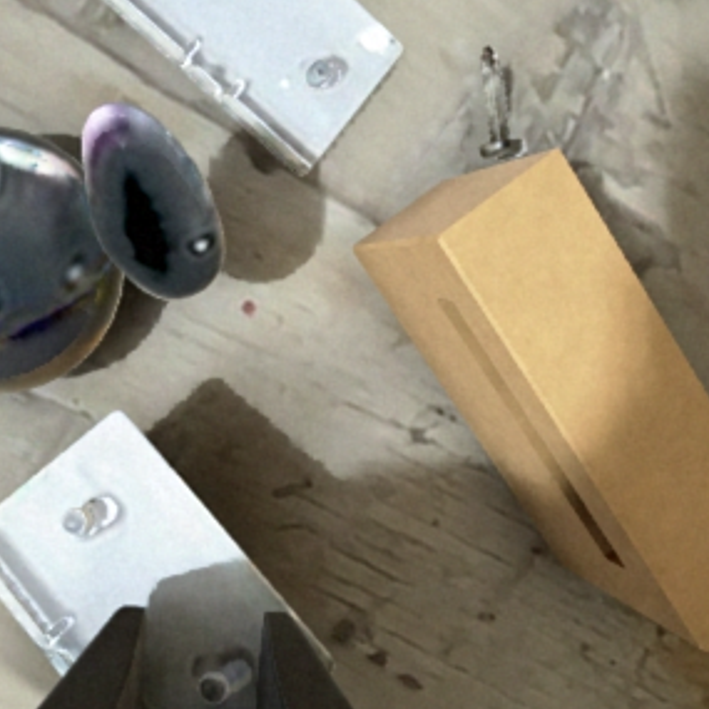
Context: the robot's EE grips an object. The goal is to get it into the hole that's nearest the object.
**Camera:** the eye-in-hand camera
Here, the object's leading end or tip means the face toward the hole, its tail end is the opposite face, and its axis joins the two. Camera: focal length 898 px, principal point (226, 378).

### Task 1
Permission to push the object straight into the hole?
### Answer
No. Tilt the object's tail end 5° toward the top of the picture and 6° further from the camera, pivoting on its leading end. Twist it 19° clockwise, as seen from its tail end. Shift the object 14.0 mm toward the bottom of the picture and 10.3 mm further from the camera. Then push it straight in.
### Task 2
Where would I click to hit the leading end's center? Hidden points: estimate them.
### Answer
(226, 533)
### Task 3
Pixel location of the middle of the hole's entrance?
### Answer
(533, 436)
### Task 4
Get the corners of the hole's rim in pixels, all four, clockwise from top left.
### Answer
(435, 298), (451, 299), (628, 571), (606, 559)
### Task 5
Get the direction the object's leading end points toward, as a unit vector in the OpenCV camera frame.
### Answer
[0.76, -0.63, 0.17]
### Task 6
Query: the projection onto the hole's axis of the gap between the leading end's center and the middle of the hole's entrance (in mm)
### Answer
42.2 mm
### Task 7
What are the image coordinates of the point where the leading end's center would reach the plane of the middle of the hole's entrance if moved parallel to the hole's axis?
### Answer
(484, 341)
